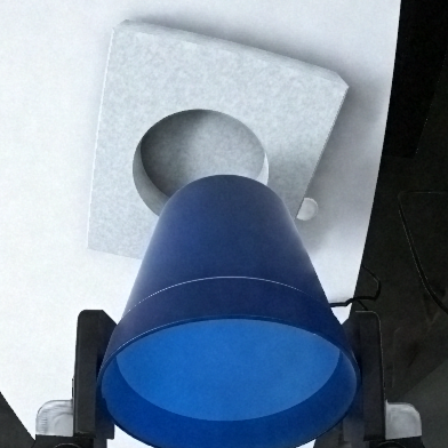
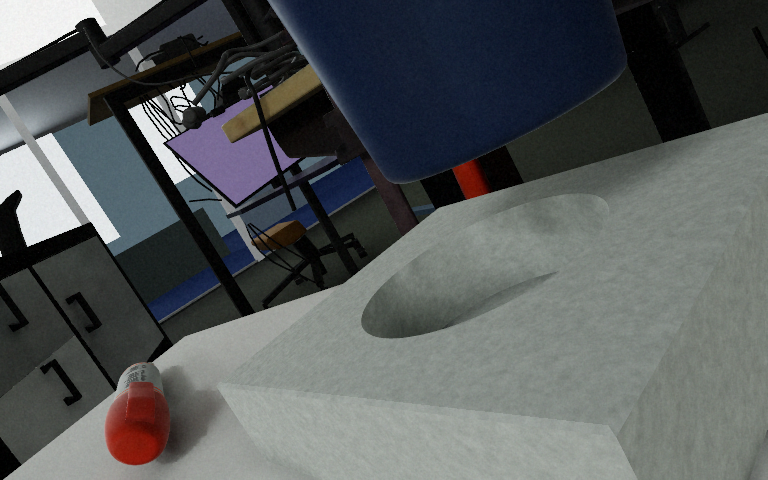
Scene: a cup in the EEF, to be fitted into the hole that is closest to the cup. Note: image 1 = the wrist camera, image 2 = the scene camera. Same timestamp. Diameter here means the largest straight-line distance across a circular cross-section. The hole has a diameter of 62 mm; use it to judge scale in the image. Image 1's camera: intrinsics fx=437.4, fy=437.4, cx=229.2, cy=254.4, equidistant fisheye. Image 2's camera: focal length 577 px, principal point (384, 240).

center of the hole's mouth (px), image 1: (200, 173)
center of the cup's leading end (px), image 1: (225, 231)
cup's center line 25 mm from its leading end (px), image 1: (225, 269)
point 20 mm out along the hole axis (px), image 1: (197, 196)
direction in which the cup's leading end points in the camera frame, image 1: [-0.02, -0.63, 0.78]
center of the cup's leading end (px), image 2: (502, 127)
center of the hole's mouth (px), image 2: (476, 259)
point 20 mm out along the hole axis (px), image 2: (437, 184)
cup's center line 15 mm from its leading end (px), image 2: (473, 66)
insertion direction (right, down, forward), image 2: [0.48, 0.85, 0.20]
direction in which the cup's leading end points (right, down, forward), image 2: [0.46, 0.86, 0.20]
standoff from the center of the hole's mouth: 24 mm
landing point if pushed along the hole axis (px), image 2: (547, 220)
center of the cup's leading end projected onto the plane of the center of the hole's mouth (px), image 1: (225, 201)

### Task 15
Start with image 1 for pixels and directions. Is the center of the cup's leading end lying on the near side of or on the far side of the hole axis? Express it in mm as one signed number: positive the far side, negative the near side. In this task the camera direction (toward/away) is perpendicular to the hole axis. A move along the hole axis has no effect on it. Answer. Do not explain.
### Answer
+14

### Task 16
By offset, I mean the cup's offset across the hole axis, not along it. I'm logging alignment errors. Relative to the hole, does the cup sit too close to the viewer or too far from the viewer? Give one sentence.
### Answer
It sits too far from the viewer.

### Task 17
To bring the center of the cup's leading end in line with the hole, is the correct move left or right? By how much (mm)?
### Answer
12 mm left

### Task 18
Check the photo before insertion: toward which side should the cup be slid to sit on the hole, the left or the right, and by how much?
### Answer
The left, 12 mm

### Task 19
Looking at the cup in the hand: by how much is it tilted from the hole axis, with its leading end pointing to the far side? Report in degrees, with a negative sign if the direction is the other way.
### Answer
-1

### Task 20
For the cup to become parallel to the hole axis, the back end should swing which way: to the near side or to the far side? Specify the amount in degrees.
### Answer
1° to the near side
